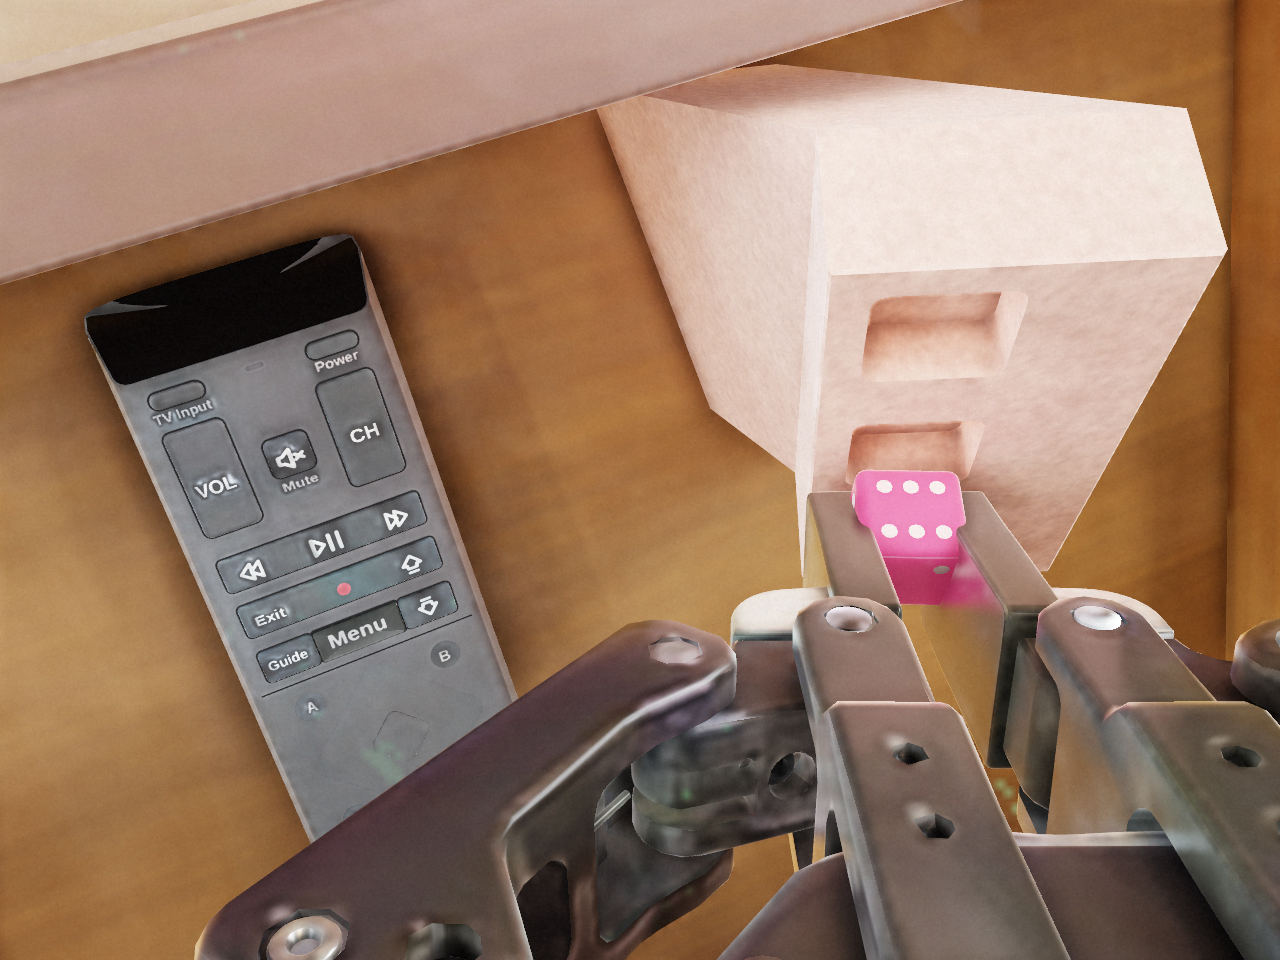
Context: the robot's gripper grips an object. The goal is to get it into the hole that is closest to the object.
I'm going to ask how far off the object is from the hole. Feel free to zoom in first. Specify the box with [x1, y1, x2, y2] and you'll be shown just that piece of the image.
[810, 390, 1110, 690]
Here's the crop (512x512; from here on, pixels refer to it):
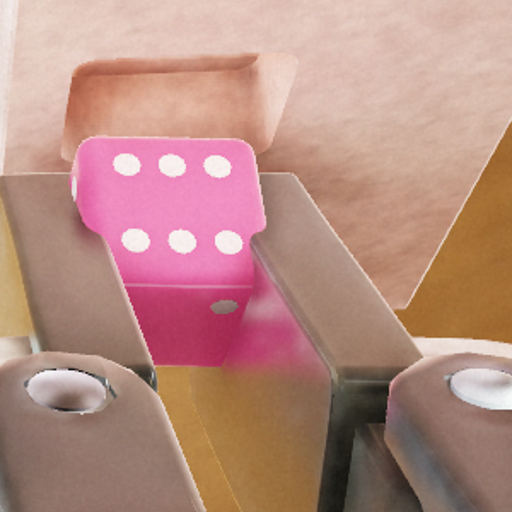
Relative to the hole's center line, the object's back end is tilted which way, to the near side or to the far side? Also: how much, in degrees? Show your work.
If it were straight, the object would be seen about 64° from end-on
It's seen about 56° from end-on
Its back end leans 64 - 56 = 8° to the near side, so its leading end points to the far side
=> 8° to the near side
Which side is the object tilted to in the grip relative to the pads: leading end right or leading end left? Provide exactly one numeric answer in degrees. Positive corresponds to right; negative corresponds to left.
+1
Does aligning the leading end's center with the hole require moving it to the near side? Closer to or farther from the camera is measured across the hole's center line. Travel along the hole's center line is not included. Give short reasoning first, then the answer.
Leading end at [150, 179], hole at [174, 110]
Gap along the axis ≈ 4.2 mm
Pushed straight in, it lands at [145, 134]
Its miss has a component of 20.5 px to the far side
Scale that way ≈ 5.75 px/mm
Offset = 20.5 / 5.75 = 3.6 mm
=> yes
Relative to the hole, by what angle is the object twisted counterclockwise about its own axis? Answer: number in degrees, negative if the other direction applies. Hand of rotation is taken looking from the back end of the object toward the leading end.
-5
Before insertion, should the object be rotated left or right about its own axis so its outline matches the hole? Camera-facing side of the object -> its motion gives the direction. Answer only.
left
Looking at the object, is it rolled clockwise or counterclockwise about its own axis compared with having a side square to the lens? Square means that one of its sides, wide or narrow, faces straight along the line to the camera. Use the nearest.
clockwise
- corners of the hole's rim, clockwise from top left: [73, 60], [303, 51], [267, 156], [58, 164]
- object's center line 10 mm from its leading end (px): [163, 283]
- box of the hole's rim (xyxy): [58, 51, 303, 164]
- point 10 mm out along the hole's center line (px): [187, 222]
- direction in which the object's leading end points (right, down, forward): [0.02, -0.81, 0.58]
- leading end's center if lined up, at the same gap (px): [180, 156]
